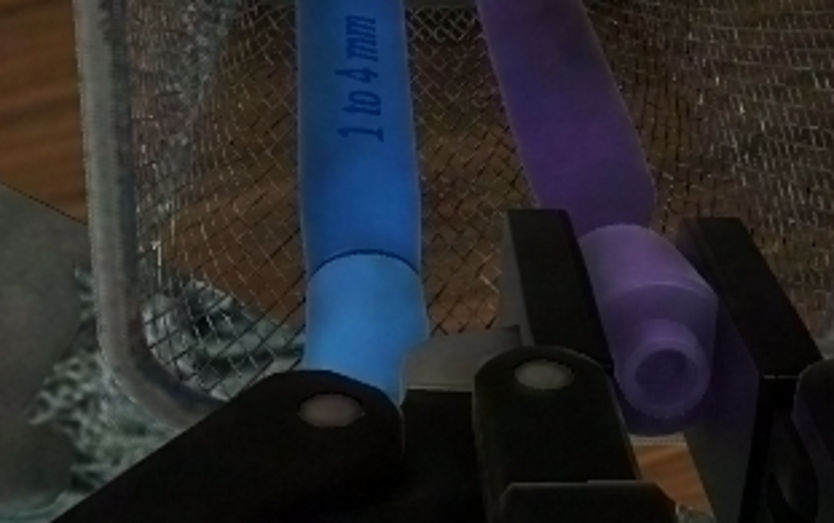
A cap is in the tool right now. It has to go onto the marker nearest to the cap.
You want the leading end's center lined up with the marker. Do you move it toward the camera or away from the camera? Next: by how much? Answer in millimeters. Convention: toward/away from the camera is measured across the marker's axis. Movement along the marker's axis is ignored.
9 mm away
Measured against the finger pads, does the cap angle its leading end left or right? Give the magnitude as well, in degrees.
1° left
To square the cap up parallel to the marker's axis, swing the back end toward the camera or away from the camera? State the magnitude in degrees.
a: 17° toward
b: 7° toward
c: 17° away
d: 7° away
c
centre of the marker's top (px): [599, 204]
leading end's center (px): [618, 286]
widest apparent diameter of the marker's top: 117 px
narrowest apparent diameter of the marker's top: 92 px
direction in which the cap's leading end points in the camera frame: [-0.01, -0.30, 0.95]
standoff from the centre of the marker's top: 29 mm
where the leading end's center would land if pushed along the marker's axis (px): [577, 153]
